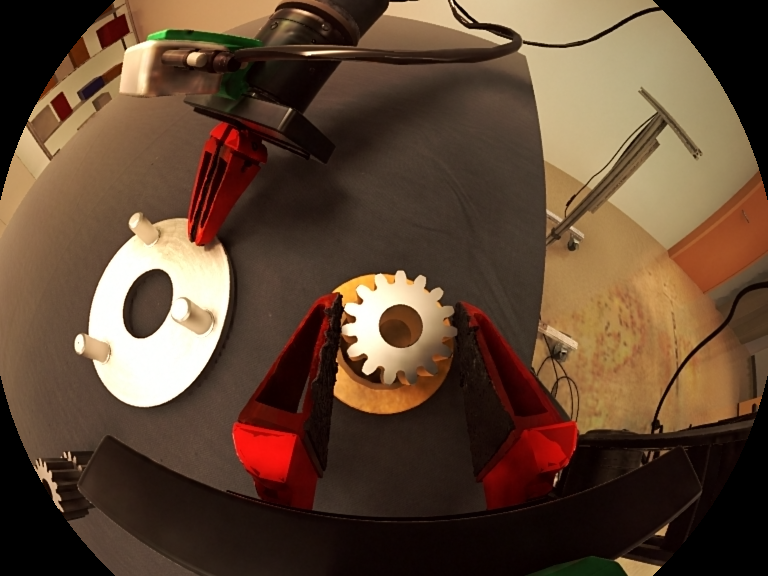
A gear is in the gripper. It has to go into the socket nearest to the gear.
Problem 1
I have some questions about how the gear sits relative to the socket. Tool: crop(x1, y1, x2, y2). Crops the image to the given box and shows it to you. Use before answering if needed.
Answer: crop(310, 240, 480, 410)
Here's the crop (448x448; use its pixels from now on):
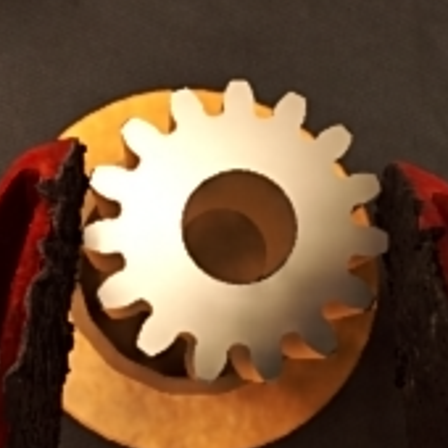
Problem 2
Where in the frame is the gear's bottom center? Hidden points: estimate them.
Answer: [221, 253]
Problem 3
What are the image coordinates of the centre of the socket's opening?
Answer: [194, 262]
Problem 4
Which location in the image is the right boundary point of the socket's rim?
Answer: [309, 264]
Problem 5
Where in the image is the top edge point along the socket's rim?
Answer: [194, 153]
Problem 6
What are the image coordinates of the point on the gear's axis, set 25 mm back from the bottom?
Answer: [239, 226]
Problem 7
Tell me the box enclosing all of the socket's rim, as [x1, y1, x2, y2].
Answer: [76, 154, 307, 378]
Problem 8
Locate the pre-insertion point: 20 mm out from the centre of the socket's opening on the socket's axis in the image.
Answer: [207, 234]
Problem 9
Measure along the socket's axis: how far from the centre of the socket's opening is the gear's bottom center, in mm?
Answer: Hard to tell from nearly end-on: probably 12 to 26 mm. A side view would help.
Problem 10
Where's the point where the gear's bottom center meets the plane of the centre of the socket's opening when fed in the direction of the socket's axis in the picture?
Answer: [211, 271]
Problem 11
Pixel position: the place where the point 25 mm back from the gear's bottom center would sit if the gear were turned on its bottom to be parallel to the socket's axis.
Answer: [247, 208]
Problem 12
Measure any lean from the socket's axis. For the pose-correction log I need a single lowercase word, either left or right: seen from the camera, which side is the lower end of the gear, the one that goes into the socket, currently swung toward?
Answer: right
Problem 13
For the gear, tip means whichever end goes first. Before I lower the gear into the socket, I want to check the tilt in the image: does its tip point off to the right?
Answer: Yes
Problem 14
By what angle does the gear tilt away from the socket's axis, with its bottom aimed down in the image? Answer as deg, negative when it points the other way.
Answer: -6
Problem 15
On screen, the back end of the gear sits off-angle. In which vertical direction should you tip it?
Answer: Up
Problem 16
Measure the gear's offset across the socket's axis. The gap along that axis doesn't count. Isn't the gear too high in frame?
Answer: No
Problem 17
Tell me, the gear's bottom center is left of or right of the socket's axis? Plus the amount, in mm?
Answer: right, 3.1 mm
